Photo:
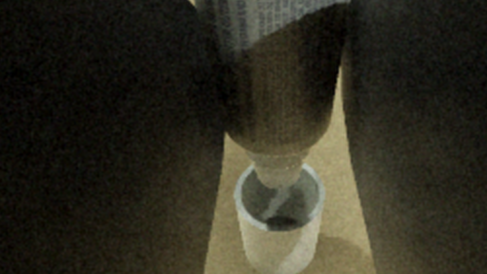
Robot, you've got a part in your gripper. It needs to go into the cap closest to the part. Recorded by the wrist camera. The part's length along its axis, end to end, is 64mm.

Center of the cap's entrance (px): (279, 192)
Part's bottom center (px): (278, 173)
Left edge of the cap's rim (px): (241, 192)
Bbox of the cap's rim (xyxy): [241, 162, 318, 225]
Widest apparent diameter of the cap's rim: 77 px
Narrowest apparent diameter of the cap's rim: 64 px
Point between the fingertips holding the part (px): (276, 63)
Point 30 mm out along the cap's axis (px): (281, 61)
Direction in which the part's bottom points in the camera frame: [-0.04, 0.56, 0.83]
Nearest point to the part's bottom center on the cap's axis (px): (280, 182)
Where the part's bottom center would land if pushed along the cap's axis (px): (278, 183)

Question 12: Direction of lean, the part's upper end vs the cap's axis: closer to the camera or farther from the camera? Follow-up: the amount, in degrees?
1.5° closer

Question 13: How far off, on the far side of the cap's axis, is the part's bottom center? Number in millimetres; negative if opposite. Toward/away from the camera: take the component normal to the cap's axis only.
2

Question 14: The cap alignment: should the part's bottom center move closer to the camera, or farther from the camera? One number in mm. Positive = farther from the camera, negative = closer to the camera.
-2
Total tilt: 1.7°
